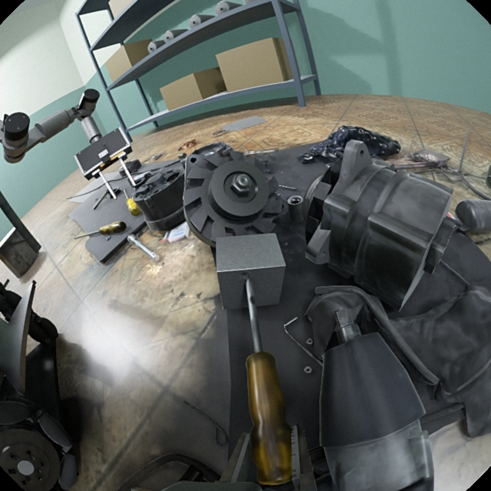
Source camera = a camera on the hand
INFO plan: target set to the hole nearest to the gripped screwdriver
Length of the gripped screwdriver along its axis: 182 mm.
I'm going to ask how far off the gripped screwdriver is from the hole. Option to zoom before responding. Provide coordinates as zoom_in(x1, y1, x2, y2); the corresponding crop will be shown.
zoom_in(200, 230, 300, 330)
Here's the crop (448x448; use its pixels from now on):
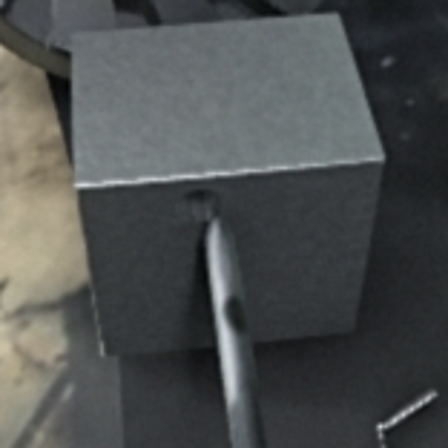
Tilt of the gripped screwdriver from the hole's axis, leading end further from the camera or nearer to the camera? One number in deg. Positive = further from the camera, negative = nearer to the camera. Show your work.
If it were straight, the gripped screwdriver would be seen about 50° from end-on
It's seen about 45° from end-on
Its rear end leans 50 - 45 = 5° nearer to the camera, so its leading end points further from the camera
=> 5
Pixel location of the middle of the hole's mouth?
(200, 206)
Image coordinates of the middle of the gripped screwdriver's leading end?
(215, 212)
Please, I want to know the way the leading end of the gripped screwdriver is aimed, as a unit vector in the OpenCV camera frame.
[-0.09, -0.60, 0.79]
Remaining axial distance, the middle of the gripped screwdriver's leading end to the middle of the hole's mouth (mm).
2.1 mm
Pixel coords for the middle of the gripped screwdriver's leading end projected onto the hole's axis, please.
(201, 213)
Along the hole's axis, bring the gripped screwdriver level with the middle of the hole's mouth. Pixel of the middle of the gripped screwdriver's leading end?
(214, 205)
